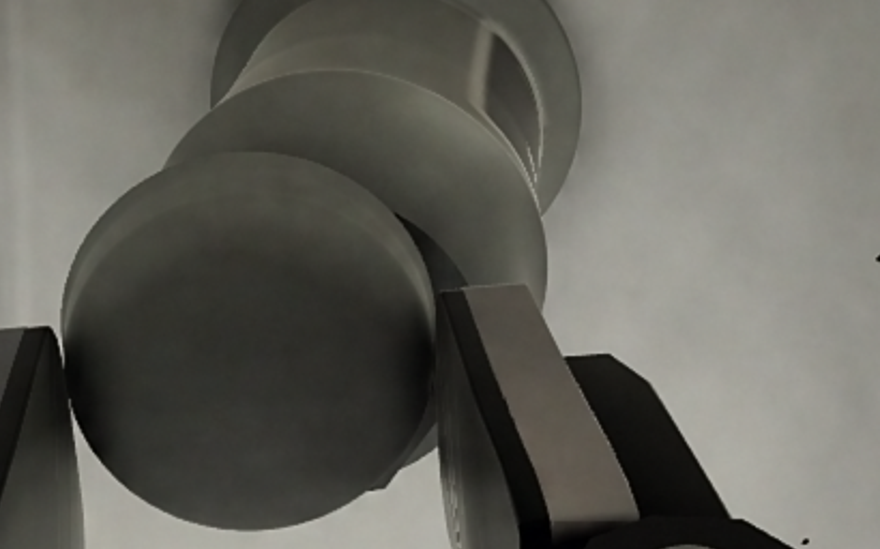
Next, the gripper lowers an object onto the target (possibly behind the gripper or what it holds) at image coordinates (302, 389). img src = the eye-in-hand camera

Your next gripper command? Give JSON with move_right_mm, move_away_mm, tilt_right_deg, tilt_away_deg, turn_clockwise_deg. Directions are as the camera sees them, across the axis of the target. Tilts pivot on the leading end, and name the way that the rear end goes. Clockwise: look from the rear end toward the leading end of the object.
{"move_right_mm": 5.8, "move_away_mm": 7.2, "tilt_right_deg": -10, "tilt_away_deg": 7, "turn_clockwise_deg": 0}
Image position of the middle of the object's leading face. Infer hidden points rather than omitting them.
(248,331)
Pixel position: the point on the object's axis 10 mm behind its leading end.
(249,388)
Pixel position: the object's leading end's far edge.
(198,486)
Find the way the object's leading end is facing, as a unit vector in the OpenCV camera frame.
[-0.03, -0.47, 0.88]
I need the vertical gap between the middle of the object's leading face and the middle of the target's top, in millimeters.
6 mm
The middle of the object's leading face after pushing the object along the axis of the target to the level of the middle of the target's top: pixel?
(263,296)
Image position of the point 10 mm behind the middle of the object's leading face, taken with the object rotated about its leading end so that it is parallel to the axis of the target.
(222,395)
